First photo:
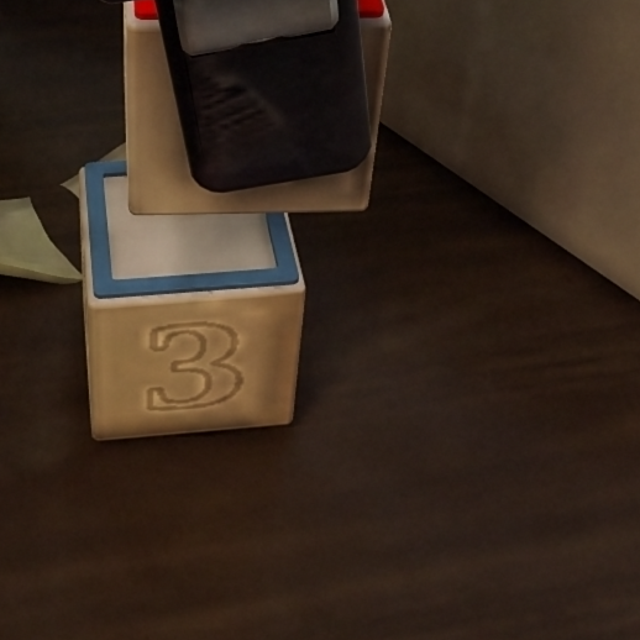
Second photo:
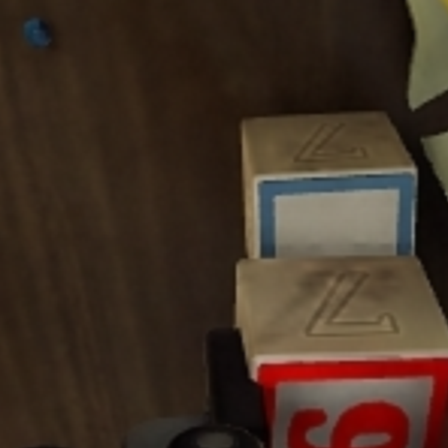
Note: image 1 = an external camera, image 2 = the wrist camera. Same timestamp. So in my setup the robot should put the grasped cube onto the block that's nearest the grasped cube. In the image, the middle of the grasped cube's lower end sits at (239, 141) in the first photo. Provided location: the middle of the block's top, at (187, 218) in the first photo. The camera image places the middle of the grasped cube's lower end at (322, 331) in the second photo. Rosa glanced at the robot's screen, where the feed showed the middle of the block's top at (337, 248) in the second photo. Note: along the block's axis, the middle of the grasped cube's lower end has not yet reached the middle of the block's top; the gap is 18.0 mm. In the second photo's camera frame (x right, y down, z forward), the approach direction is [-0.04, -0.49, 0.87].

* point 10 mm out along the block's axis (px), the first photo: (188, 164)
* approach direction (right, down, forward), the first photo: [-0.03, 0.80, 0.60]
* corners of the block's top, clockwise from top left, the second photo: (257, 182), (416, 173), (409, 308), (261, 320)
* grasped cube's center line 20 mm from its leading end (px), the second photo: (340, 401)
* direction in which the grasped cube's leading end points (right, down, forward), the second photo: [-0.03, -0.49, 0.87]
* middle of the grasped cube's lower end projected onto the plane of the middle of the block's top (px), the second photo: (307, 279)
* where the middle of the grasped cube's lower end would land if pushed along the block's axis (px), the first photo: (234, 241)
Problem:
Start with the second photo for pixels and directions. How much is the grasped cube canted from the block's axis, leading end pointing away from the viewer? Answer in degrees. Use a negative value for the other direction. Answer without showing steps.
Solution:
0
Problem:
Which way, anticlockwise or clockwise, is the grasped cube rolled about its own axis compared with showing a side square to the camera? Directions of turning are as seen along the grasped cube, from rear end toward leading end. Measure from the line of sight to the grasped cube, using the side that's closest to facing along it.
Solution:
clockwise
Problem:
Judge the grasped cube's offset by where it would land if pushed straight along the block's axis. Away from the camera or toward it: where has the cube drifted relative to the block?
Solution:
Away from it
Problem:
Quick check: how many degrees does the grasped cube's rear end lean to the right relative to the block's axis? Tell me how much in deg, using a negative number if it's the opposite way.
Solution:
0
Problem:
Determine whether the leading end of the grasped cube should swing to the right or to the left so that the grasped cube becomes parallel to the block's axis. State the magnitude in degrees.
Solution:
0 degrees
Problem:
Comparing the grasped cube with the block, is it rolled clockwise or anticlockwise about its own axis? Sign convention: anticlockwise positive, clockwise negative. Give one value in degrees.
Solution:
-3
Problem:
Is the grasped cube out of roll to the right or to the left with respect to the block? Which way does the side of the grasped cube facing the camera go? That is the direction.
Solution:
right
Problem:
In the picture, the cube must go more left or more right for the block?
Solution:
More right
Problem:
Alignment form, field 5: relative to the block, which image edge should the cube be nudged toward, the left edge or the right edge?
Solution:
Right edge
